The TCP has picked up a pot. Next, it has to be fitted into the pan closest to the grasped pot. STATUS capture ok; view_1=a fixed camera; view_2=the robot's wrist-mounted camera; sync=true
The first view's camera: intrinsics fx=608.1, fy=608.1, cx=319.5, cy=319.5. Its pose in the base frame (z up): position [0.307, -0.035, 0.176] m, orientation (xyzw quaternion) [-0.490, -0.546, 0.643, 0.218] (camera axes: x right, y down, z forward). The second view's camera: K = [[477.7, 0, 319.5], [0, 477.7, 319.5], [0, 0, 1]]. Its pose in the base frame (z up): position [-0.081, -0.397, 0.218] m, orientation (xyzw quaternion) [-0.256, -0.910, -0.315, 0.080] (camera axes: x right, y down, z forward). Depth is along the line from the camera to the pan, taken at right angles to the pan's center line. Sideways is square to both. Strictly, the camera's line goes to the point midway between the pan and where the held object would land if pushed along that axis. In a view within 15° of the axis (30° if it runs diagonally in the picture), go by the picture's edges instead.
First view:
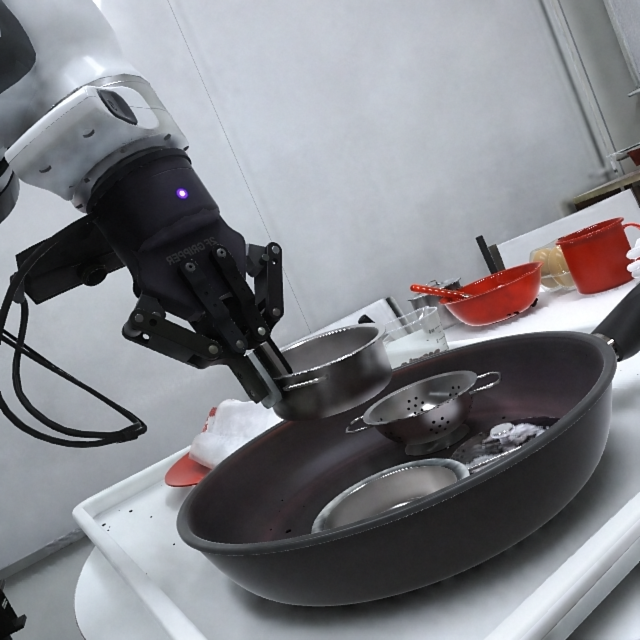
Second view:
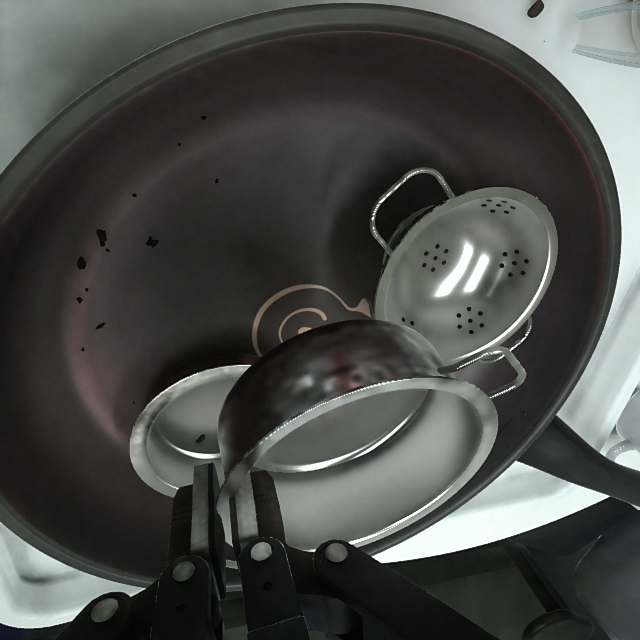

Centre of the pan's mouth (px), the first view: (383, 418)
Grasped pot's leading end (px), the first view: (334, 395)
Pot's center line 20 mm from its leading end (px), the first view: (325, 370)
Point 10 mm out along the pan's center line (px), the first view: (377, 405)
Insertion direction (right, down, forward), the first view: [0.39, 0.92, 0.08]
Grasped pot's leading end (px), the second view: (330, 401)
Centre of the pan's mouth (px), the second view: (338, 396)
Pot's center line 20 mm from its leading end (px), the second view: (348, 443)
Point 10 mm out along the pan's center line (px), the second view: (346, 411)
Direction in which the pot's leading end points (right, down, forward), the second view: [-0.30, -0.63, 0.72]
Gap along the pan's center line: 26.3 mm
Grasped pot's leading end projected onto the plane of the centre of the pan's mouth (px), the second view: (311, 361)
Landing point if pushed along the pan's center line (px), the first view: (349, 428)

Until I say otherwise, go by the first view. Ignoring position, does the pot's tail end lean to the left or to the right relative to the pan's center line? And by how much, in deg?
Right, 4 deg

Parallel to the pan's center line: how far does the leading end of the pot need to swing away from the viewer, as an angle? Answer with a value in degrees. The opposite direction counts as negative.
-6

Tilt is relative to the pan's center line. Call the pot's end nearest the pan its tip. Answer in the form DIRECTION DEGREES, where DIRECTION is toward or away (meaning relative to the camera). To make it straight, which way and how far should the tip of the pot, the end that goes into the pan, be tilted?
toward 6

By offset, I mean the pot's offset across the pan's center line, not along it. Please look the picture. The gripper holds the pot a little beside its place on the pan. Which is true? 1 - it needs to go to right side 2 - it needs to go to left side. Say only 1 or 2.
1

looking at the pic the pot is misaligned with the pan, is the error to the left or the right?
to the left

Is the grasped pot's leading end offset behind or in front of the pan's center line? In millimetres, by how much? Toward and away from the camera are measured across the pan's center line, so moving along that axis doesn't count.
Behind, 12.6 mm

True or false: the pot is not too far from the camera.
False
